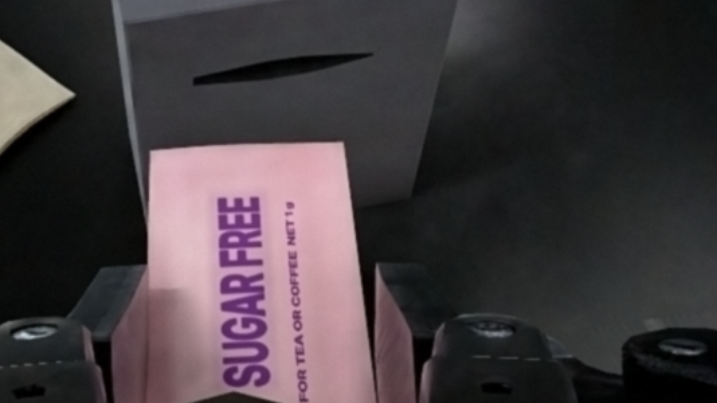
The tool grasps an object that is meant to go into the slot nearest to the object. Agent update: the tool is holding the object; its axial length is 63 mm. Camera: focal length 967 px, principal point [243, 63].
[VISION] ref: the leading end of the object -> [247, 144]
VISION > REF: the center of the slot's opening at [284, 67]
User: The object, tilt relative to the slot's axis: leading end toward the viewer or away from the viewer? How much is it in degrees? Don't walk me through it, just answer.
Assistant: 1° toward
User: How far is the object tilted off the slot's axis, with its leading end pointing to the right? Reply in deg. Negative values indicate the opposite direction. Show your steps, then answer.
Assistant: Leading end at [247, 144]
30 mm back along its center line: [254, 299]
If it were straight, that would be at [288, 290]
The difference has a component of 35.2 px to the left
At about 6.2 px/mm, that's 35.2 / 6.2 = 5.7 mm
Its back end leans asin(5.7 / 30) = 11° that way, so its leading end points to the right
Answer: +11
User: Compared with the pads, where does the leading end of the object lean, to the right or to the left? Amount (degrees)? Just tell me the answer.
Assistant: 2° left
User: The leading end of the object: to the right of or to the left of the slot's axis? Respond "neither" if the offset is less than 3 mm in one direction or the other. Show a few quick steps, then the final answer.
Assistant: Leading end at [247, 144], slot at [284, 67]
Gap along the axis ≈ 22.8 mm
Pushed straight in, it lands at [221, 53]
Its miss has a component of 56.5 px to the left
Scale that way ≈ 5.0 px/mm
Offset = 56.5 / 5.0 = 11.3 mm
Answer: Left
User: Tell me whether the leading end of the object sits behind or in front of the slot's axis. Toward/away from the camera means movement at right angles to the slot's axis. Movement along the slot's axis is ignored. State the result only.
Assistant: In front
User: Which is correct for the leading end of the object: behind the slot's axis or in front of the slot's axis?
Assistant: In front
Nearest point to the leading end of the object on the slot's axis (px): [314, 156]
